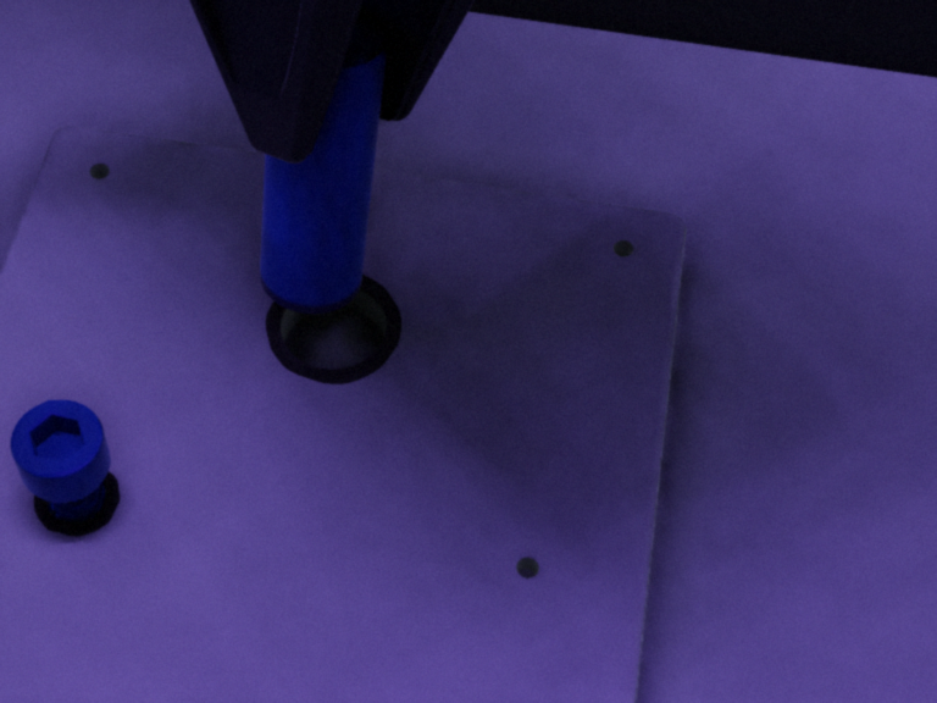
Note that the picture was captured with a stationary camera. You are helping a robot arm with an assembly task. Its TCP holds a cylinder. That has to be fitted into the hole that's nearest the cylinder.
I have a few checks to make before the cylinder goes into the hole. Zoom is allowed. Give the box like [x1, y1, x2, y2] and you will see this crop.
[170, 100, 500, 430]
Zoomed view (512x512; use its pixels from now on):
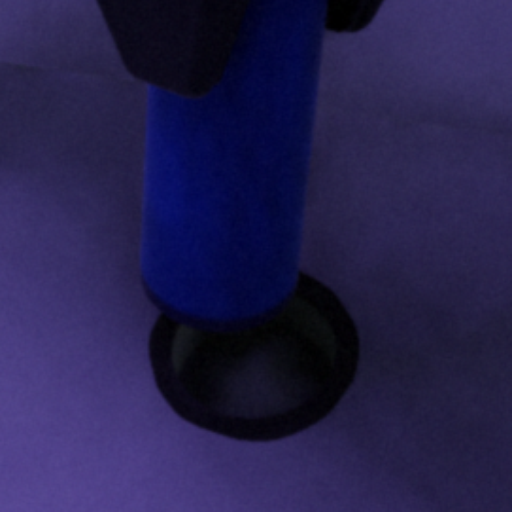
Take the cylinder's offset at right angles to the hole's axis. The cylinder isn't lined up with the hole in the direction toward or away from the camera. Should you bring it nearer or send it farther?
Nearer
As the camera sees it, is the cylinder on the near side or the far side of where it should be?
the far side
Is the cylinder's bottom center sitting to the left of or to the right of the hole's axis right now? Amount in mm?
Left, 3 mm
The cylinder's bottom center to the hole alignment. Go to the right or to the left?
Right
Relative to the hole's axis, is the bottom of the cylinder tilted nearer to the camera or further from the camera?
Nearer
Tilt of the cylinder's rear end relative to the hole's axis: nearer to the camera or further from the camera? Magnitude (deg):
Further, 9°
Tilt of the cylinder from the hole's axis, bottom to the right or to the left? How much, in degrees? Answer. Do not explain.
Left, 6°
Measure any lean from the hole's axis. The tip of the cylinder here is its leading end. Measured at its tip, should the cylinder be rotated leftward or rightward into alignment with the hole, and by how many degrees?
Rightward, 6°
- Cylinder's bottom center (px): (218, 277)
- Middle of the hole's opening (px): (253, 348)
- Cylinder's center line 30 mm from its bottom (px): (235, 56)
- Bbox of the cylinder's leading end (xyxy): [139, 221, 297, 335]
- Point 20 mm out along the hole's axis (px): (247, 236)
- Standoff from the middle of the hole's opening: 8 mm
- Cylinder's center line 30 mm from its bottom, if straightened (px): (204, 91)
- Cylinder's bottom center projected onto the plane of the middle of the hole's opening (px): (222, 320)
